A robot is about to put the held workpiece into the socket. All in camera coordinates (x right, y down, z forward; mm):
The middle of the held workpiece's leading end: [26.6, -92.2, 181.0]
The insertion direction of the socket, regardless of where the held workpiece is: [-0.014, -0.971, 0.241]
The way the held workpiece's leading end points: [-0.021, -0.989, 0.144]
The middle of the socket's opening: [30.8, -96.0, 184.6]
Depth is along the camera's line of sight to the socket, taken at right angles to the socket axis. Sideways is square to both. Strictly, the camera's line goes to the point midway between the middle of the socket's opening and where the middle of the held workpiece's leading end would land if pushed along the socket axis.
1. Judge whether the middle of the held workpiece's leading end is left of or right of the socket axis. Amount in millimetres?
4 mm left

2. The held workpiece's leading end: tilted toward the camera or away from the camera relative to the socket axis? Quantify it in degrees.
6° toward

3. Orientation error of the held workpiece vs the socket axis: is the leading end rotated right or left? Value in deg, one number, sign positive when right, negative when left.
1

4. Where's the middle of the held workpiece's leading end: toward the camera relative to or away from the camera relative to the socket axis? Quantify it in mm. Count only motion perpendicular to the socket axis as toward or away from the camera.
3 mm toward
